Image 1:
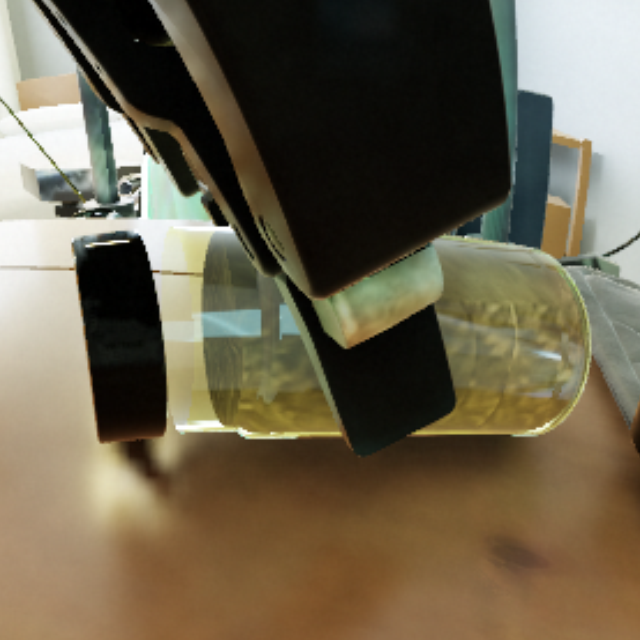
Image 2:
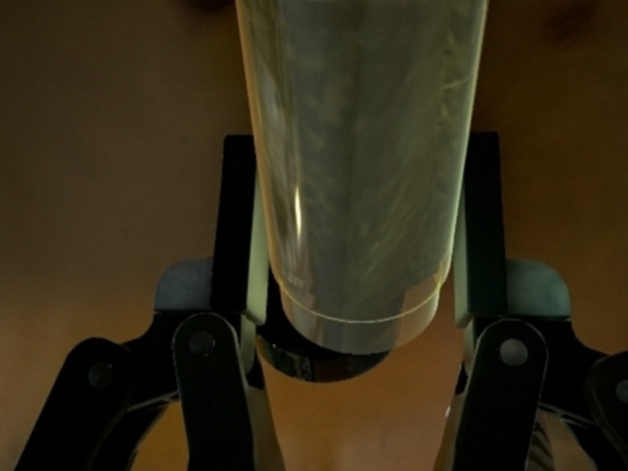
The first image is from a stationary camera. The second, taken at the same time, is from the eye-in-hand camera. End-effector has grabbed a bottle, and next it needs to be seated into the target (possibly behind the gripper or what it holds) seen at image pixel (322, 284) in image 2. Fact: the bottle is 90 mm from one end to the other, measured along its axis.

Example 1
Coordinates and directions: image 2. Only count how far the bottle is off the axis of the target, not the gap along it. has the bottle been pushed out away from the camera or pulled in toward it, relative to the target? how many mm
pulled in toward the camera, 5.8 mm

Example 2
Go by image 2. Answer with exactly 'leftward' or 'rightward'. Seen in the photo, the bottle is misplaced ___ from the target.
rightward

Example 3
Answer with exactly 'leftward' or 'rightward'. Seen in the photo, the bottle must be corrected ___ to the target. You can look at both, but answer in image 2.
leftward

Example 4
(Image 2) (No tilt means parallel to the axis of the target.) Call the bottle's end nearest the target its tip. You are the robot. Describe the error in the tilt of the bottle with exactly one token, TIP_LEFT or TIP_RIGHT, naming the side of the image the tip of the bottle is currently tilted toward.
TIP_LEFT

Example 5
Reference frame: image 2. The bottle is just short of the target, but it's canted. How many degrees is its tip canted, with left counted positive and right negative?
+2°

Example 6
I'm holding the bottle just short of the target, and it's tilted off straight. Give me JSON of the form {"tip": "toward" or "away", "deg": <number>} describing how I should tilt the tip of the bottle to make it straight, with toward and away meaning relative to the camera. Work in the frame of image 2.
{"tip": "away", "deg": 4}
